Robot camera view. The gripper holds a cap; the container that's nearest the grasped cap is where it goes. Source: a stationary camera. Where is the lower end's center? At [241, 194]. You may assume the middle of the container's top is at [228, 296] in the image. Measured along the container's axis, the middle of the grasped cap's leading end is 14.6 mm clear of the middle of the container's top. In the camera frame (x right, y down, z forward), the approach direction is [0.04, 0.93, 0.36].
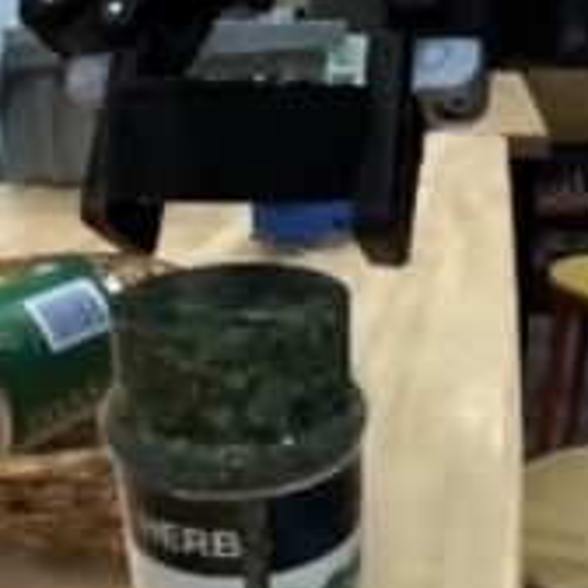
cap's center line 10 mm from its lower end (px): [241, 139]
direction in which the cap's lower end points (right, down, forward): [-0.01, 0.98, 0.22]
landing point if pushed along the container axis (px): [245, 271]
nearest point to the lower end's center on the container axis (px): [223, 212]
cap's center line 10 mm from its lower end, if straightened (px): [238, 140]

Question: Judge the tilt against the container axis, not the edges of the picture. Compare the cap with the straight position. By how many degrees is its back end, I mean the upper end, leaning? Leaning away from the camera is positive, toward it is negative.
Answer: +8°

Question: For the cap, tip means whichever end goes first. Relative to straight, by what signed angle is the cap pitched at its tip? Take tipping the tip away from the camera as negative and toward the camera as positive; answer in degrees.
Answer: +8°

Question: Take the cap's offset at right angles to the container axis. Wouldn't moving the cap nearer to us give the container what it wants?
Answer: Yes

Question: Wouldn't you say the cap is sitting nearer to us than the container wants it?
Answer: No

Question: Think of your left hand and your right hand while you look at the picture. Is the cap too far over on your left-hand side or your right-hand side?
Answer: It's too far over on the right-hand side.

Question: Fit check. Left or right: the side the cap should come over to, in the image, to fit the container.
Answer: Left

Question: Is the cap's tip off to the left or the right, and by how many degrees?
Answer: The left, 3°

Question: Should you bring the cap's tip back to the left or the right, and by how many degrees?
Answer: The right, 3°
